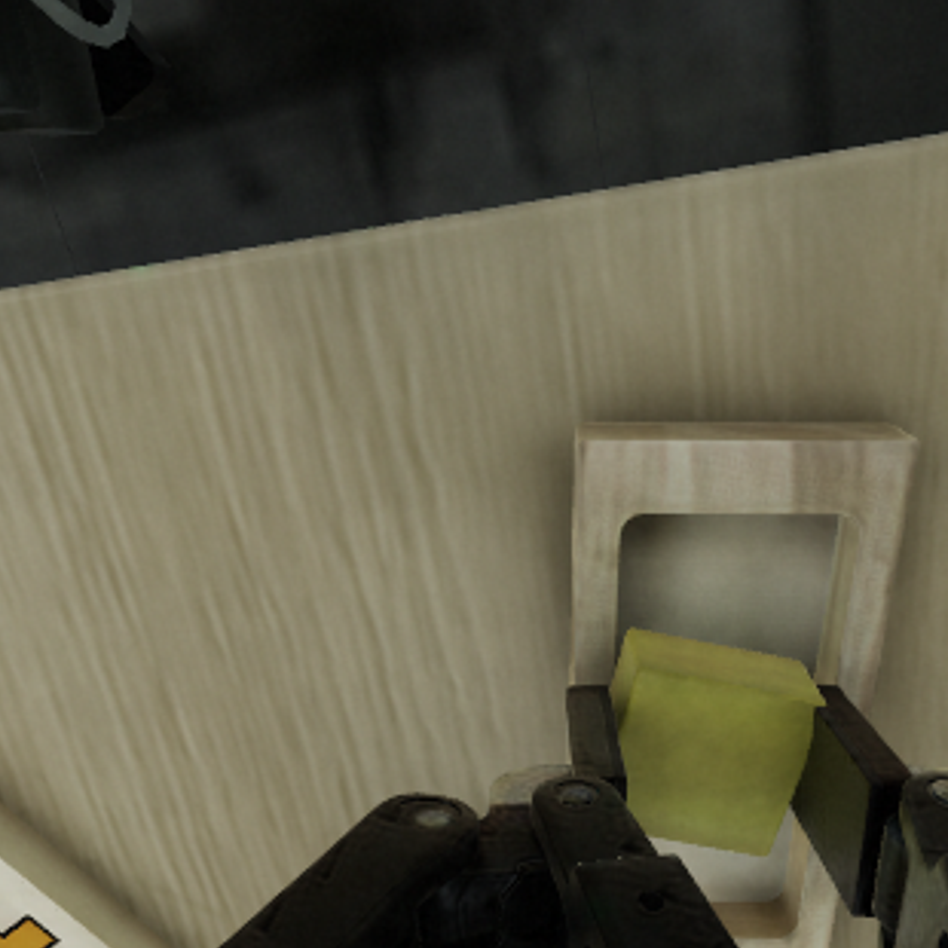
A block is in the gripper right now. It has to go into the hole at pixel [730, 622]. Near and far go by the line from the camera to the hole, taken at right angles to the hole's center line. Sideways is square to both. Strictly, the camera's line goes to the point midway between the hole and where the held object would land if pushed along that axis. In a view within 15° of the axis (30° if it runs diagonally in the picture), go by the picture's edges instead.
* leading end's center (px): [690, 718]
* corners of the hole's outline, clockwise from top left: [620, 513], [864, 514], [829, 721], [609, 719]
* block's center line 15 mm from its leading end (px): [704, 762]
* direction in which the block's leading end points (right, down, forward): [0.03, -0.44, 0.90]
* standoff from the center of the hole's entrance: 3.0 mm
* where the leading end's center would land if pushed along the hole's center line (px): [687, 710]
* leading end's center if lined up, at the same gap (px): [733, 629]
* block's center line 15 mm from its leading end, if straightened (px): [704, 761]

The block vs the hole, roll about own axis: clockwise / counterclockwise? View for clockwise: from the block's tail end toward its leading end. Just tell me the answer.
clockwise

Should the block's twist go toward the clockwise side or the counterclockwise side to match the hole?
counterclockwise

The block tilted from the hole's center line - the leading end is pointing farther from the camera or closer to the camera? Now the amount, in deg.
closer, 0.5°

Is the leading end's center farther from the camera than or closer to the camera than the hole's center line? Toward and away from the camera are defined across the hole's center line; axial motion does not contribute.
farther

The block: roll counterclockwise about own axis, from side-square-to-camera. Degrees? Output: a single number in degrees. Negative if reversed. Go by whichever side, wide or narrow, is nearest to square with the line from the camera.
-32.1

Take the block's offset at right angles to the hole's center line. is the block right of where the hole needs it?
no

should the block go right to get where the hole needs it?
yes

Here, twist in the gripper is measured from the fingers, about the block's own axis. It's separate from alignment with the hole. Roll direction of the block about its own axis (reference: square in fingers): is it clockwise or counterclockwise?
clockwise
